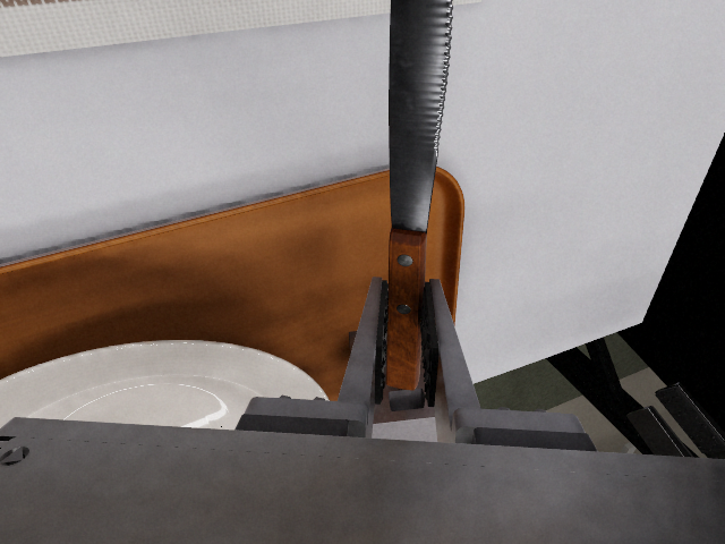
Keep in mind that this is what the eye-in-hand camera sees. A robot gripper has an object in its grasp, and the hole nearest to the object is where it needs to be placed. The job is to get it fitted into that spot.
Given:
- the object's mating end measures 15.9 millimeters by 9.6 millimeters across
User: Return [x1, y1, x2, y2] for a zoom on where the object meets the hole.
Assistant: [320, 290, 490, 460]
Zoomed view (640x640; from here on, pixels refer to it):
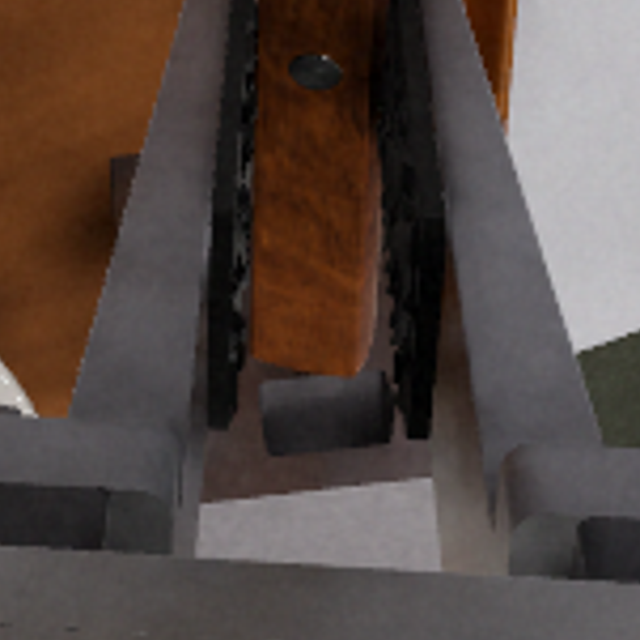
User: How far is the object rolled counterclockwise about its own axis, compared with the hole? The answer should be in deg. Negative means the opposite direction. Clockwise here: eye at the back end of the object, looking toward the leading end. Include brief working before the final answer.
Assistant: Across its leading end, its midline runs from [258, 335] to [369, 355]
Matched to the hole, that would run from [257, 350] to [369, 340]
So it's rolled about 18° clockwise
So: -18
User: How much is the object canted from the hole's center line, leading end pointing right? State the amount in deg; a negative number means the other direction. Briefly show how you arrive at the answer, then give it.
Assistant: Leading end at [313, 345]
50 mm back along its center line: [322, 103]
If it were straight, that would be at [298, 69]
The difference has a component of 22.3 px right
At about 8.63 px/mm, that's 22.3 / 8.63 = 2.6 mm
Its back end leans asin(2.6 / 50) = 3° that way, so its leading end points left
So: -3
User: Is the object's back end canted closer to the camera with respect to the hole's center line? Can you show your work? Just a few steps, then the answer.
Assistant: If it were straight, the object would be seen about 39° from end-on
It's seen about 33° from end-on
Its back end leans 39 - 33 = 6° closer to the camera, so its leading end points farther from the camera
So: yes
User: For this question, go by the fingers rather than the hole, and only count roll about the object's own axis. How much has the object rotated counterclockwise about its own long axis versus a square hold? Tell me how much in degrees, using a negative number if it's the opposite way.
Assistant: -9
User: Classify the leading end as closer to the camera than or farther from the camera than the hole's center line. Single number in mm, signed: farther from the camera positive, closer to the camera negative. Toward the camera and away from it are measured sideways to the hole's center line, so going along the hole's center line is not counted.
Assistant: -0.3
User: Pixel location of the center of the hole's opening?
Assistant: [328, 412]
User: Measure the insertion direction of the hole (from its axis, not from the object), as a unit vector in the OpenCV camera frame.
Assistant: [0.09, 0.79, 0.61]
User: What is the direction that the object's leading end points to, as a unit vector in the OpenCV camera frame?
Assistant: [0.04, 0.72, 0.69]
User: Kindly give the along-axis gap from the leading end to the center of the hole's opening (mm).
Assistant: 15.0 mm
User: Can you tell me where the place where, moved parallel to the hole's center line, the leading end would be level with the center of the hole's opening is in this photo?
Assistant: [317, 414]
